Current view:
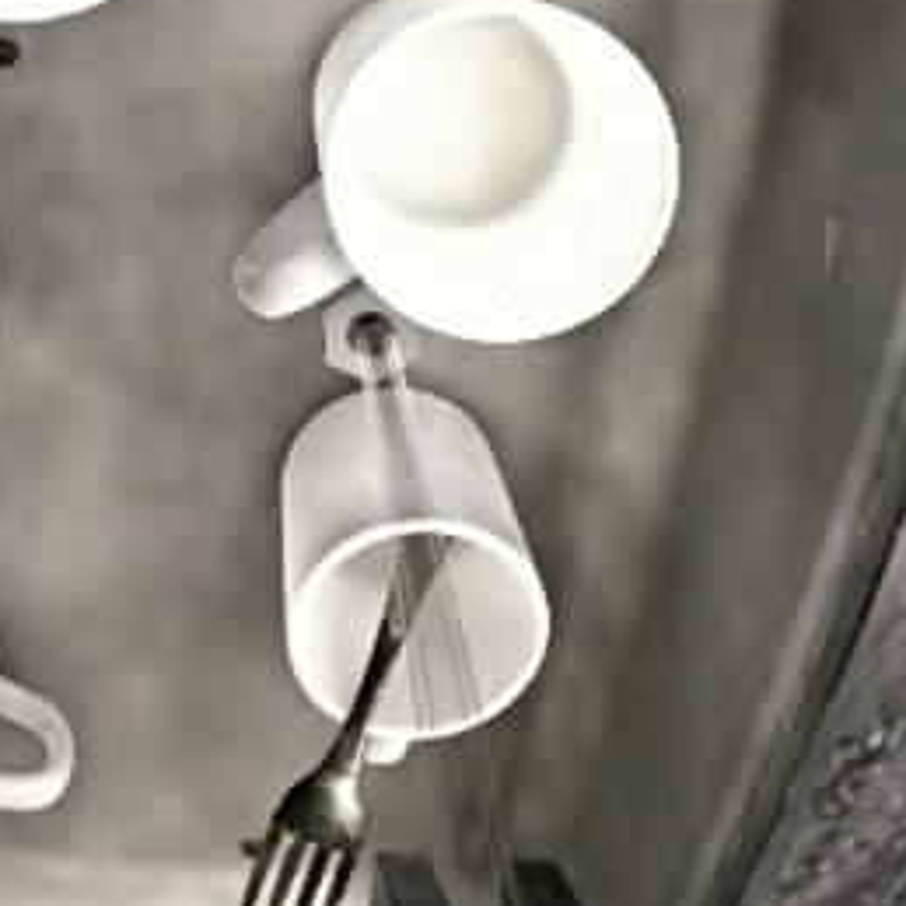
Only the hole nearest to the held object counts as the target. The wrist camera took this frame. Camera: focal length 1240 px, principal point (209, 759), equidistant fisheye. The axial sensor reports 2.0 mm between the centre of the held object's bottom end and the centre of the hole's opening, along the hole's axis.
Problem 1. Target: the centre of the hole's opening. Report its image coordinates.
(371, 335)
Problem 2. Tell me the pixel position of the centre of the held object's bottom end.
(375, 343)
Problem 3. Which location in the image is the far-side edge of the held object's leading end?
(379, 361)
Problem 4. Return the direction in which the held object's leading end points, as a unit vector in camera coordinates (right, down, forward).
[0.04, -0.65, 0.76]
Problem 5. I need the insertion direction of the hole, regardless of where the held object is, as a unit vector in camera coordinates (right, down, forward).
[0.03, -0.64, 0.77]
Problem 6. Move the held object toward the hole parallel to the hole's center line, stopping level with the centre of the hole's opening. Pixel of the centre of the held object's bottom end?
(374, 341)
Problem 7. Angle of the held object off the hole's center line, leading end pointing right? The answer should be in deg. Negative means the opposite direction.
+1
